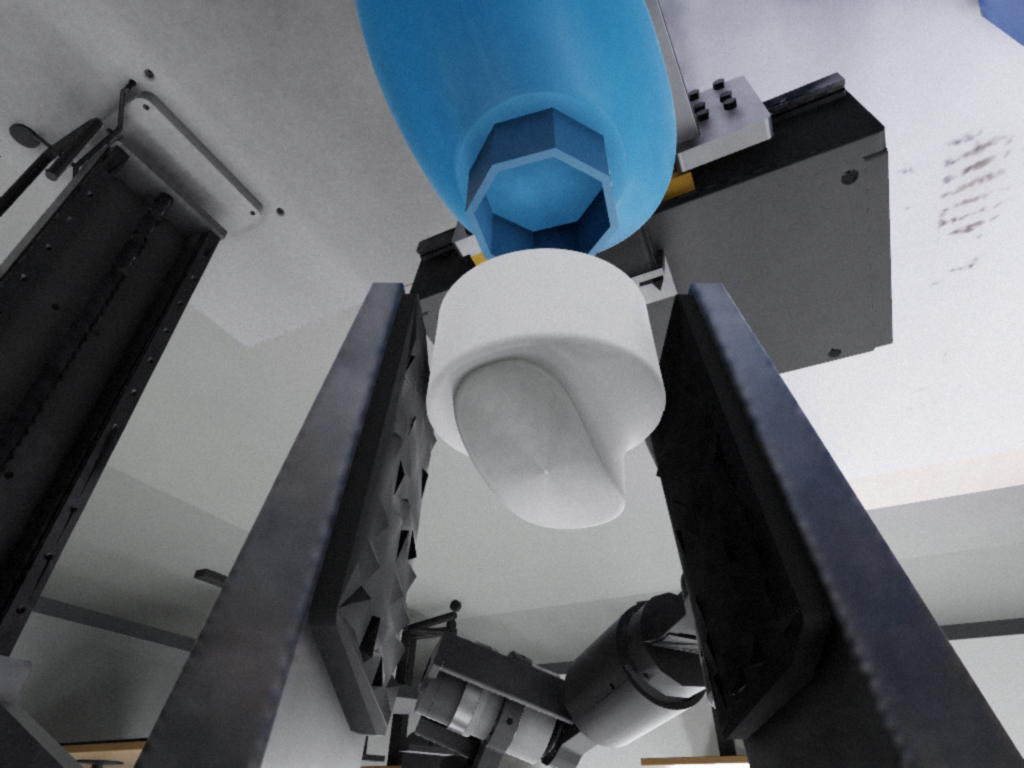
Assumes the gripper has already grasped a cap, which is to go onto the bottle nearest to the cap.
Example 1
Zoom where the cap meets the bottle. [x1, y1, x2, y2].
[280, 20, 800, 540]
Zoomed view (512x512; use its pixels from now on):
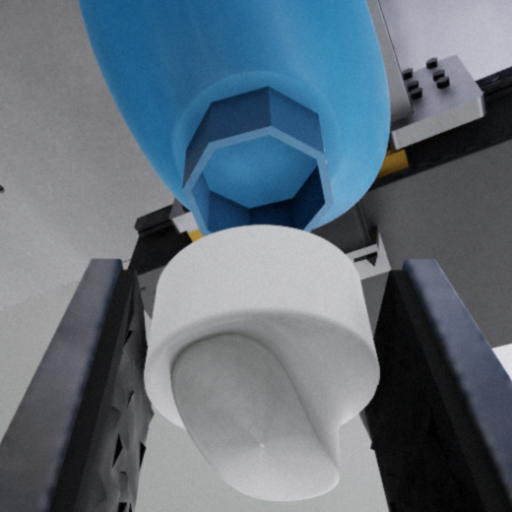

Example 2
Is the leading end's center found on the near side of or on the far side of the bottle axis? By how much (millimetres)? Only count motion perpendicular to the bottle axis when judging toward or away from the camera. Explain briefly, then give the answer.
Leading end at (258, 304), bottle at (258, 196)
Gap along the axis ≈ 22.8 mm
Pushed straight on, it lands at (255, 211)
Its miss has a component of 13.8 px to the far side
Scale that way ≈ 4.67 px/mm
Offset = 13.8 / 4.67 = 3.0 mm
Final answer: far side, 3.0 mm

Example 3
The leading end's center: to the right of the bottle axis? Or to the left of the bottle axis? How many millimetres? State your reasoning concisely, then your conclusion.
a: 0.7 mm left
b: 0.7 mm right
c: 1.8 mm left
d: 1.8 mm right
Leading end at (258, 304), bottle at (258, 196)
Gap along the axis ≈ 22.8 mm
Pushed straight on, it lands at (255, 211)
Its miss has a component of 4.0 px left
Scale that way ≈ 5.65 px/mm
Offset = 4.0 / 5.65 = 0.7 mm
Final answer: a

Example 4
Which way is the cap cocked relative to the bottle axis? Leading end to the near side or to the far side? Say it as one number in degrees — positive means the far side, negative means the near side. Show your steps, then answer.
Leading end at (258, 304)
20 mm back along its center line: (261, 416)
If it were straight, that would be at (261, 414)
The difference has a component of 2.2 px to the far side
At about 3.97 px/mm, that's 2.2 / 3.97 = 0.6 mm
Its rear end leans asin(0.6 / 20) = 2° that way, so its leading end points to the near side
Final answer: -2

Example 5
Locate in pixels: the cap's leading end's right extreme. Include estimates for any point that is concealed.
(361, 300)

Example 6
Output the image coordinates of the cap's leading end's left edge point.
(157, 308)

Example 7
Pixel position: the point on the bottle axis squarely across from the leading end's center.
(262, 290)

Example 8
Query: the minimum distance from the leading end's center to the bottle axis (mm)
3.0 mm
